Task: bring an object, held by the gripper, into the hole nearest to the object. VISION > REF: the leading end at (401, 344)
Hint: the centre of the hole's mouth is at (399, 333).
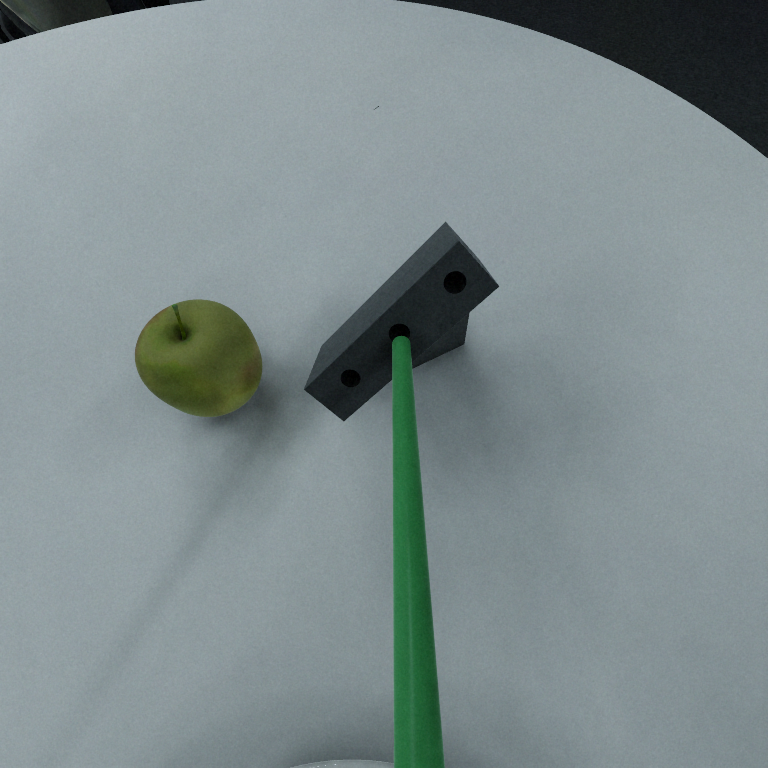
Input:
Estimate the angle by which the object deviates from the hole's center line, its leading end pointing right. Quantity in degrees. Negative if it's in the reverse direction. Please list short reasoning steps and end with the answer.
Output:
Leading end at (401, 344)
50 mm back along its center line: (404, 415)
If it were straight, that would be at (401, 405)
The difference has a component of 2.6 px right
At about 3.04 px/mm, that's 2.6 / 3.04 = 0.9 mm
Its rear end leans asin(0.9 / 50) = 1° that way, so its leading end points left
Answer: -1

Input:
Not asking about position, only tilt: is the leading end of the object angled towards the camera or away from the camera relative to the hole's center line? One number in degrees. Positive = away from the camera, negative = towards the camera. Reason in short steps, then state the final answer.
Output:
If it were straight, the object would be seen about 24° from end-on
It's seen about 28° from end-on
Its rear end leans 28 - 24 = 4° away from the camera, so its leading end points towards the camera
Answer: -4

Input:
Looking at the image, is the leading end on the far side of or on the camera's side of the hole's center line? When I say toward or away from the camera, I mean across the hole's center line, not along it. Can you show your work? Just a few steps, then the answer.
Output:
Leading end at (401, 344), hole at (399, 333)
Gap along the axis ≈ 5.2 mm
Pushed straight in, it lands at (401, 339)
Its miss has a component of 5.7 px away from the camera
Scale that way ≈ 2.11 px/mm
Offset = 5.7 / 2.11 = 2.7 mm
Answer: Far side

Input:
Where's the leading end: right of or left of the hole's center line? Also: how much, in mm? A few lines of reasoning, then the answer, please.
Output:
Leading end at (401, 344), hole at (399, 333)
Gap along the axis ≈ 5.2 mm
Pushed straight in, it lands at (401, 339)
Its miss has a component of 1.8 px right
Scale that way ≈ 2.27 px/mm
Offset = 1.8 / 2.27 = 0.8 mm
Answer: 0.8 mm right

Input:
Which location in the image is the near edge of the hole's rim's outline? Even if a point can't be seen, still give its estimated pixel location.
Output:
(399, 323)

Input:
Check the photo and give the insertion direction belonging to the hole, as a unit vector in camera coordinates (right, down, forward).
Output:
[0.03, -0.49, 0.87]

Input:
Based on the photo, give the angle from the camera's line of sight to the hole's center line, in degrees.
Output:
22

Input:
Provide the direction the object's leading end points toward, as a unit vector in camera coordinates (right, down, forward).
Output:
[0.01, -0.55, 0.83]
